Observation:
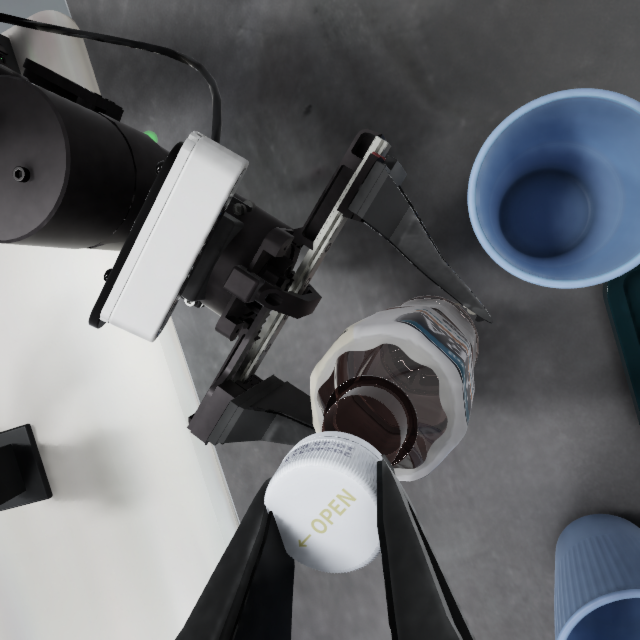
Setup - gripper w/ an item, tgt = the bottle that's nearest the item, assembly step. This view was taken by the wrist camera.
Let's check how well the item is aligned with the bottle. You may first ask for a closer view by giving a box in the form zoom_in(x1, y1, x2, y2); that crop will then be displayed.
zoom_in(230, 380, 440, 590)
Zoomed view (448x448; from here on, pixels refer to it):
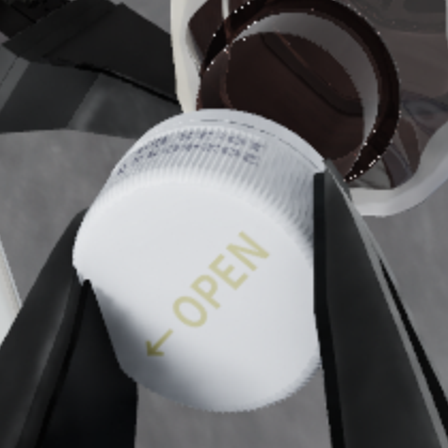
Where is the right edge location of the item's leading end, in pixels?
(356, 236)
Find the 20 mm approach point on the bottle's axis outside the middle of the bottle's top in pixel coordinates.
(242, 165)
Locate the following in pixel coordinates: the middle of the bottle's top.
(278, 117)
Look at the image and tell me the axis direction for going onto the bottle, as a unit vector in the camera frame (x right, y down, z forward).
[0.29, -0.09, 0.95]
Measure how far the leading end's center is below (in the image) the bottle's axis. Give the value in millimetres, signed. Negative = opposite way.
5.2
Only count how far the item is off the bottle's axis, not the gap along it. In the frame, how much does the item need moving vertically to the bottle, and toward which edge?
5.2 mm, toward the top edge
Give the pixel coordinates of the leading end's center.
(231, 223)
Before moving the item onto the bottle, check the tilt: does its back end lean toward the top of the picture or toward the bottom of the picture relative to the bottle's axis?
Down
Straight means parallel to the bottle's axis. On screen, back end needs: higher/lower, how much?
Higher, 9°
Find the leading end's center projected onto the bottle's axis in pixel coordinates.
(230, 181)
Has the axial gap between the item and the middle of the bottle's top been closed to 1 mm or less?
No
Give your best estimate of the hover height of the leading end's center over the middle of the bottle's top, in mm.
25.5 mm
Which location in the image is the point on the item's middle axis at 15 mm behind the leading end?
(198, 296)
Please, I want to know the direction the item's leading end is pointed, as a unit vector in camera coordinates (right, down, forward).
[0.27, -0.24, 0.93]
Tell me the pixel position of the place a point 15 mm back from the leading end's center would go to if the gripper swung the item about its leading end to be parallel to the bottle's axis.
(195, 277)
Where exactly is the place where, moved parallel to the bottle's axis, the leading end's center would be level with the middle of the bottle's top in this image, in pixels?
(278, 153)
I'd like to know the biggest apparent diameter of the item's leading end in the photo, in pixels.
253 px
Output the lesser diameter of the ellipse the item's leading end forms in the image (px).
213 px
